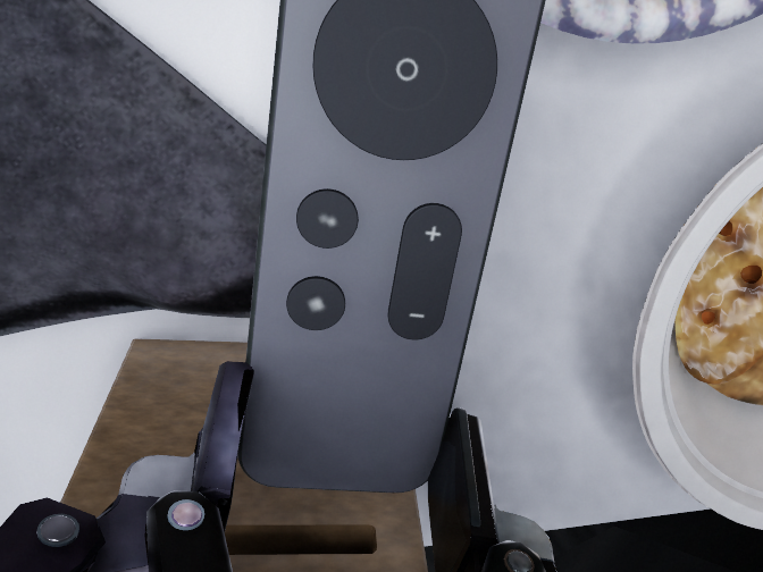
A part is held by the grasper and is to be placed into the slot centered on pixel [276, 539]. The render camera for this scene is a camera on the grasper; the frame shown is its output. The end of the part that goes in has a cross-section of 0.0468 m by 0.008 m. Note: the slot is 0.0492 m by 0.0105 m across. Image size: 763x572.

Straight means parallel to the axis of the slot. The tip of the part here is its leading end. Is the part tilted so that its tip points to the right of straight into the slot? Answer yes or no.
no
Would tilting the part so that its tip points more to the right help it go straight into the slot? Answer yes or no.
yes
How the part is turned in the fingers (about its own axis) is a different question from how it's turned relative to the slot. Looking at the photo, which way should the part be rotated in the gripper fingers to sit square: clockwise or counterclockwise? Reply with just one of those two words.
clockwise
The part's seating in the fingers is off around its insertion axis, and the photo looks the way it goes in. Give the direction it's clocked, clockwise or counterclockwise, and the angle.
counterclockwise, 1.5°
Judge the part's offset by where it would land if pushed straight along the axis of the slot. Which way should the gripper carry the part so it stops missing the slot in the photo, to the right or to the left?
It should carry it to the left.
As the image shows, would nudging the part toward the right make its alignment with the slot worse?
Yes
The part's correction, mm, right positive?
-13 mm
